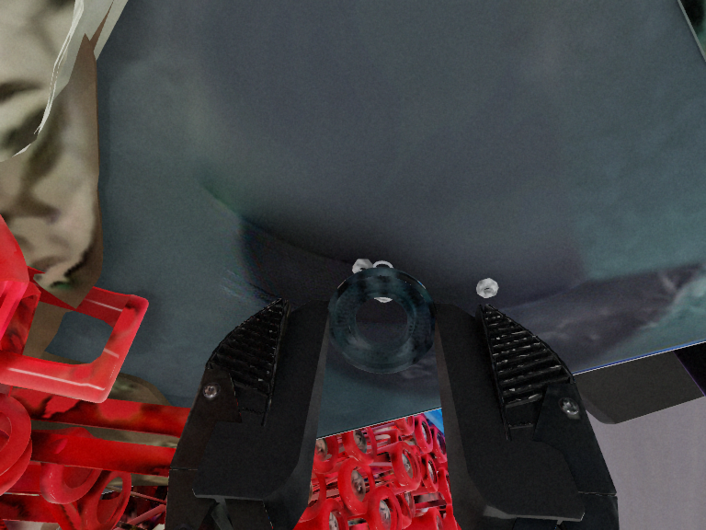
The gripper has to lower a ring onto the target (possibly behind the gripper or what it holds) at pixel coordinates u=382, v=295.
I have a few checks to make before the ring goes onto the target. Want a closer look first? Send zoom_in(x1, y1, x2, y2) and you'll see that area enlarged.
zoom_in(290, 230, 450, 390)
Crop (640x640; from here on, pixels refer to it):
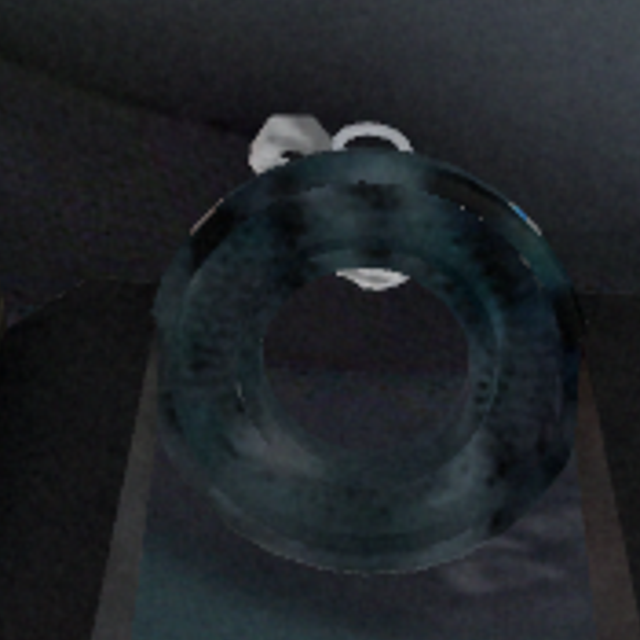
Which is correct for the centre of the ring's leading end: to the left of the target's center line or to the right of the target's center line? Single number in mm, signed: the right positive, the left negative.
-0.4
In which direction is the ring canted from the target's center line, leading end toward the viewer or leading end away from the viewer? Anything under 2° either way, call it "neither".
Away
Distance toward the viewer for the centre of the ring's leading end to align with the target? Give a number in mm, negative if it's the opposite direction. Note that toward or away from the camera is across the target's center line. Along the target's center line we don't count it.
-0.3
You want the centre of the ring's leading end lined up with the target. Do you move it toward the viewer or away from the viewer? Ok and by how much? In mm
0.3 mm away
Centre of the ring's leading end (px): (365, 353)
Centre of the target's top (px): (369, 260)
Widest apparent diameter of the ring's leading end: 425 px
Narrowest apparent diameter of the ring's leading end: 398 px
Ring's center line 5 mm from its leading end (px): (364, 370)
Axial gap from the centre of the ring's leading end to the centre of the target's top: 15.1 mm
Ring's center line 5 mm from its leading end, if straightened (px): (365, 387)
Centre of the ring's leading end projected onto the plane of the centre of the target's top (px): (366, 258)
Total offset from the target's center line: 0.5 mm
